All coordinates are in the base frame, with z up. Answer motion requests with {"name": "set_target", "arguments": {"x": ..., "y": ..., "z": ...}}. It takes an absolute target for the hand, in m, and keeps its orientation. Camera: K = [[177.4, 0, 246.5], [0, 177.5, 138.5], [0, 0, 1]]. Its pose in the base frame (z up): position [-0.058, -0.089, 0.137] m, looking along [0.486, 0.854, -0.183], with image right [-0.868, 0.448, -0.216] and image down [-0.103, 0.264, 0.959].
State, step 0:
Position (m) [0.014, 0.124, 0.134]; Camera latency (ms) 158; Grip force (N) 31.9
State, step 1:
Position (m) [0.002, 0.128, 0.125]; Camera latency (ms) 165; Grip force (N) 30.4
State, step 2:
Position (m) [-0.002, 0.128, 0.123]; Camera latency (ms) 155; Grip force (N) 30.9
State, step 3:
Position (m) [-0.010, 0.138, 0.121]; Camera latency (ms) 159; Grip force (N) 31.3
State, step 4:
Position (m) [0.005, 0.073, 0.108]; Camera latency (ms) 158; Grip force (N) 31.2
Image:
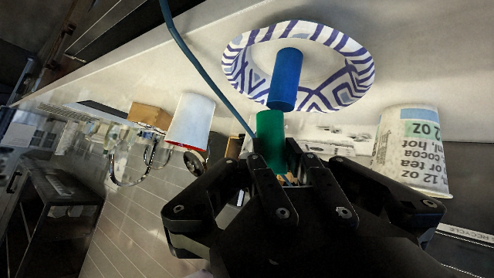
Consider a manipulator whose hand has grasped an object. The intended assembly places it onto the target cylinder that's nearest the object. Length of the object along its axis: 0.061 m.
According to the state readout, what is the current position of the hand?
[0.005, 0.073, 0.108]
